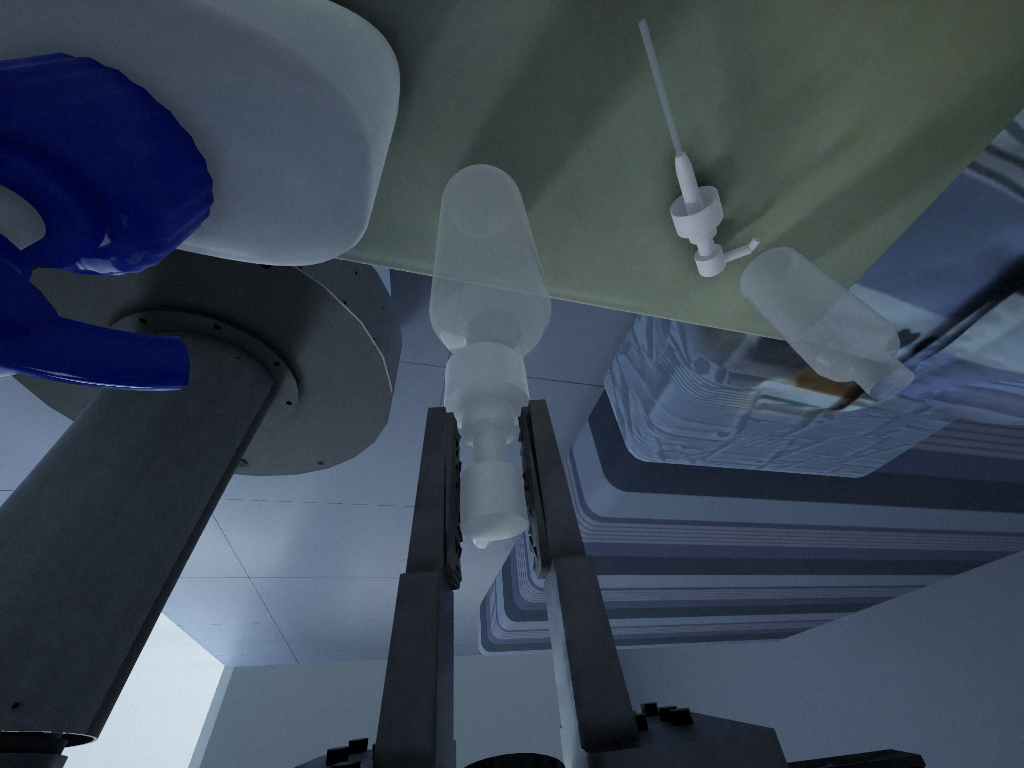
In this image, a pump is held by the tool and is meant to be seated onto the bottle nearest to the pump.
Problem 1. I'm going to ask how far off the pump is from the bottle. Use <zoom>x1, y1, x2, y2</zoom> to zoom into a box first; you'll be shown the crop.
<zoom>350, 220, 720, 590</zoom>
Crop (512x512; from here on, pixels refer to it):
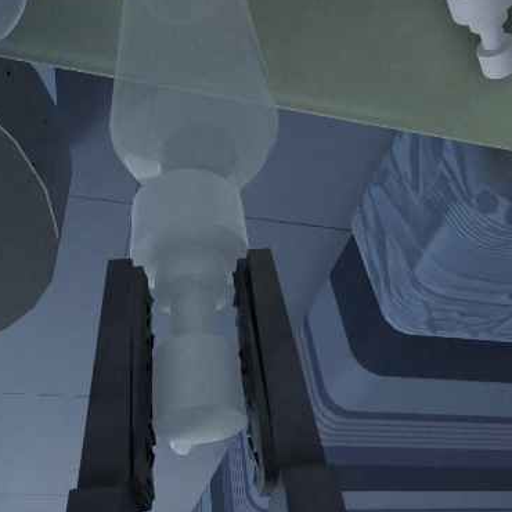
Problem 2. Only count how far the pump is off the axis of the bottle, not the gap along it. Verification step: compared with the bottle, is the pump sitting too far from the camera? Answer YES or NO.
NO
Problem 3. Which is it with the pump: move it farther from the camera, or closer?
Move it farther from the camera, 0.7 mm.
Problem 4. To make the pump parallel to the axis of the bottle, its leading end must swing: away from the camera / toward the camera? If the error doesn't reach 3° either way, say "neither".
Away
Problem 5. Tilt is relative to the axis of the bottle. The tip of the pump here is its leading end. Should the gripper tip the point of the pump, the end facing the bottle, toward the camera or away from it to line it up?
Away from it
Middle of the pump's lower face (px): (187, 208)
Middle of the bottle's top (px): (197, 160)
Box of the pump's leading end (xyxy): [132, 168, 241, 242]
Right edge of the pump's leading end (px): (241, 205)
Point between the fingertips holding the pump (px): (191, 280)
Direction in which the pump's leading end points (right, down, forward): [-0.08, -0.76, 0.64]
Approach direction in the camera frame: [-0.09, -0.70, 0.71]
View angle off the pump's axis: 48°
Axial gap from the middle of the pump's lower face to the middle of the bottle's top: 18.4 mm
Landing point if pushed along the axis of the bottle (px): (184, 158)
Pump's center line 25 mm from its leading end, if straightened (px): (192, 294)
